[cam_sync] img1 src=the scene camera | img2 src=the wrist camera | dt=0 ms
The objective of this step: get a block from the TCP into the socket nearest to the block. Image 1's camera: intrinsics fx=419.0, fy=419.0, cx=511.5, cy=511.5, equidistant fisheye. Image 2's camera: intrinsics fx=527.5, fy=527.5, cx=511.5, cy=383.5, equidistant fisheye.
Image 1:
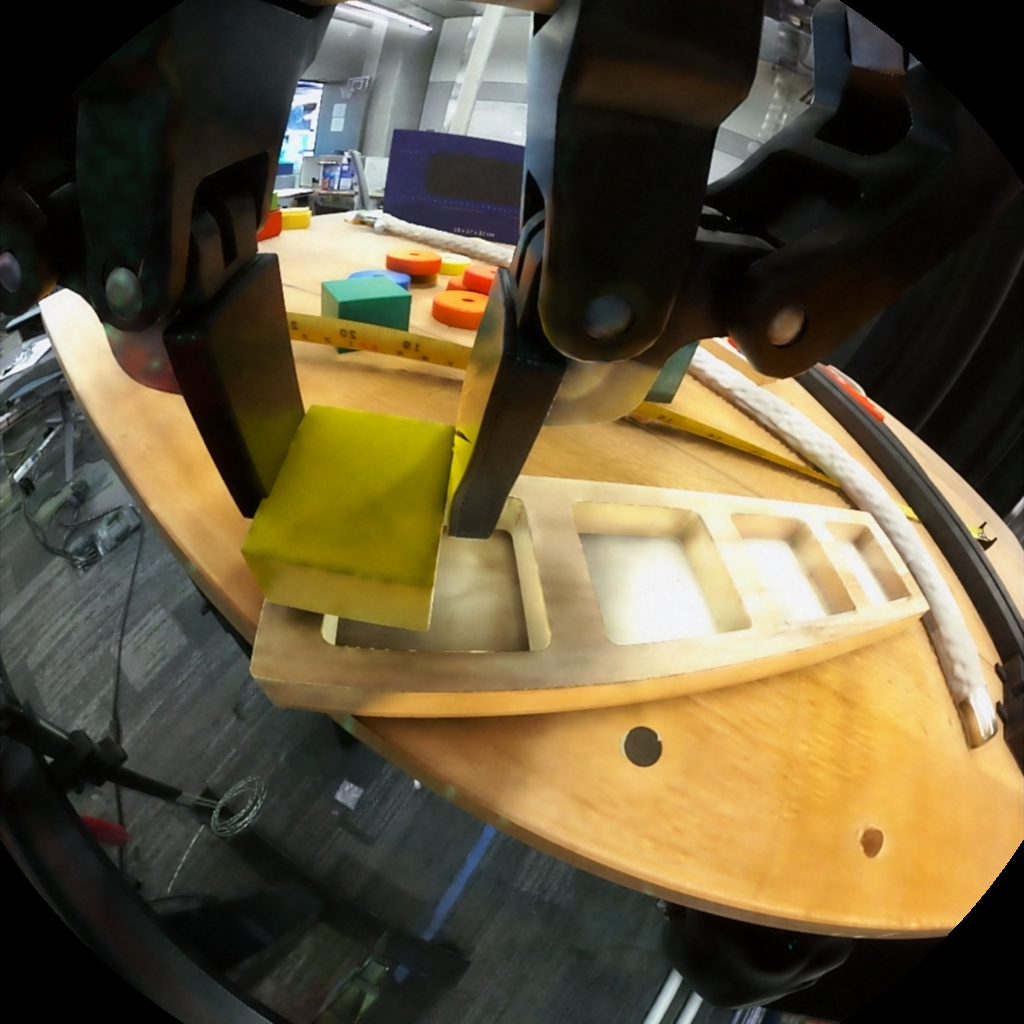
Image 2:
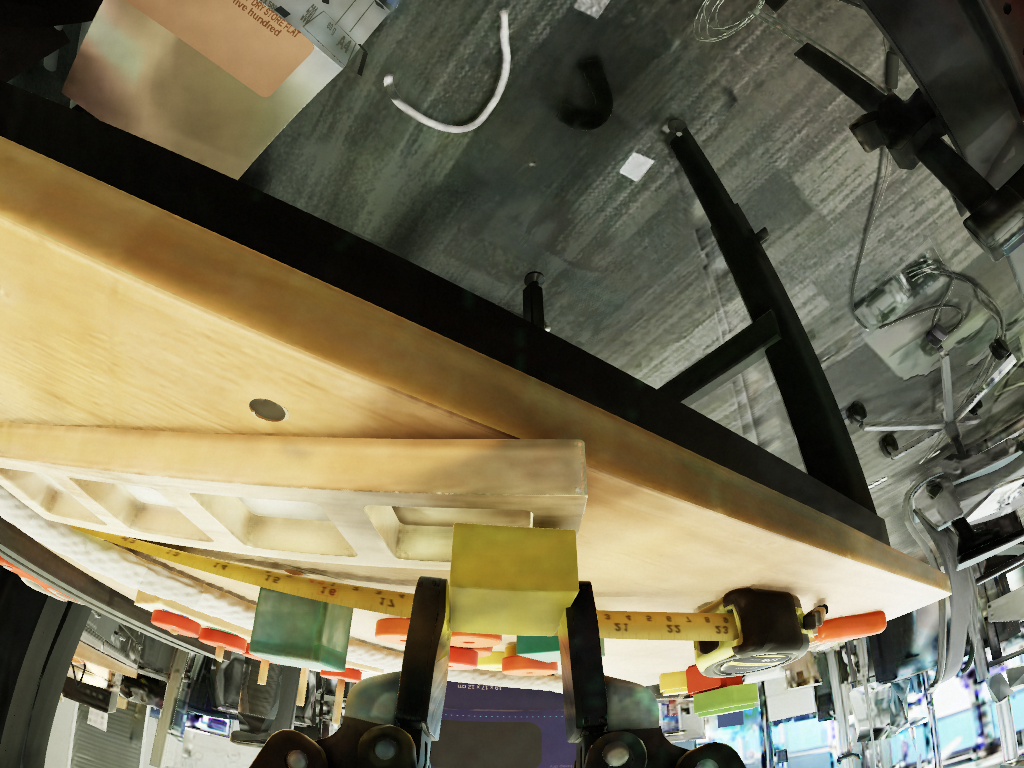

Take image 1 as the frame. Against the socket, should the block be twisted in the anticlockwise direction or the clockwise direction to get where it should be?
anticlockwise
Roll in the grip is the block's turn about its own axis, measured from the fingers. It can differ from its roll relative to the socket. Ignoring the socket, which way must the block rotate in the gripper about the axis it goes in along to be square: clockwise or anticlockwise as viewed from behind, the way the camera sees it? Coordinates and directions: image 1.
anticlockwise
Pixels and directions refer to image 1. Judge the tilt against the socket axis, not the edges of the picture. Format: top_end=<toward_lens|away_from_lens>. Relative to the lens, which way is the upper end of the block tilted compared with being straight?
top_end=toward_lens
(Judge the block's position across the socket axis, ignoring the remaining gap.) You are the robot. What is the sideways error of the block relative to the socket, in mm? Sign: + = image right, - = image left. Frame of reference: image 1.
-14 mm
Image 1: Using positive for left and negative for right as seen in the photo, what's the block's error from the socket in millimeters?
+14 mm
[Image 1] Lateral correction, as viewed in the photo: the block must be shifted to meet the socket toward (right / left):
Right
